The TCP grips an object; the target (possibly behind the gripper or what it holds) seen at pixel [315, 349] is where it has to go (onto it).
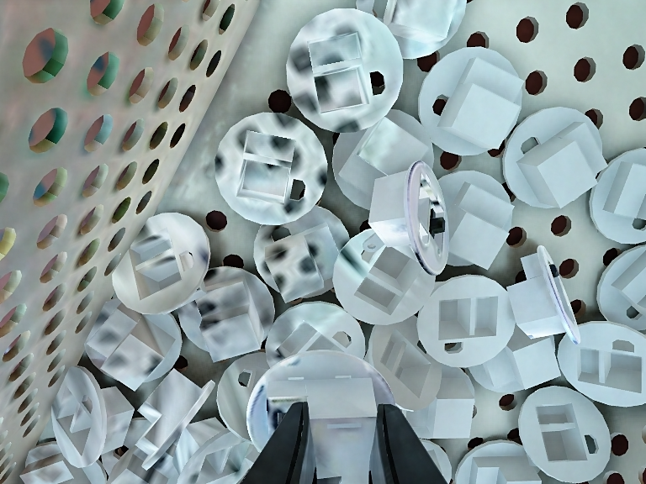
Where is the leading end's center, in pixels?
(321, 411)
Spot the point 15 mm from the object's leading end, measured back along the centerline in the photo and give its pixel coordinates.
(323, 459)
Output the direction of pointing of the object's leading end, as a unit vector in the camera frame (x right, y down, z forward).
[-0.03, -0.27, 0.96]
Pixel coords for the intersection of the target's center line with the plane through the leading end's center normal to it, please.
(325, 448)
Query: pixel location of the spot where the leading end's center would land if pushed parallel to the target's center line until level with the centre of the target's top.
(313, 322)
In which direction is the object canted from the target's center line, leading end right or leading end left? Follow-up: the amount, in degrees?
2° right
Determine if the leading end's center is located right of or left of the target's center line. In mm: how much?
0.0 mm
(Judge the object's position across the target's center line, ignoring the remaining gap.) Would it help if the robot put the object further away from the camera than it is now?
Yes
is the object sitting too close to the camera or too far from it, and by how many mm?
too close to the camera, 10.0 mm
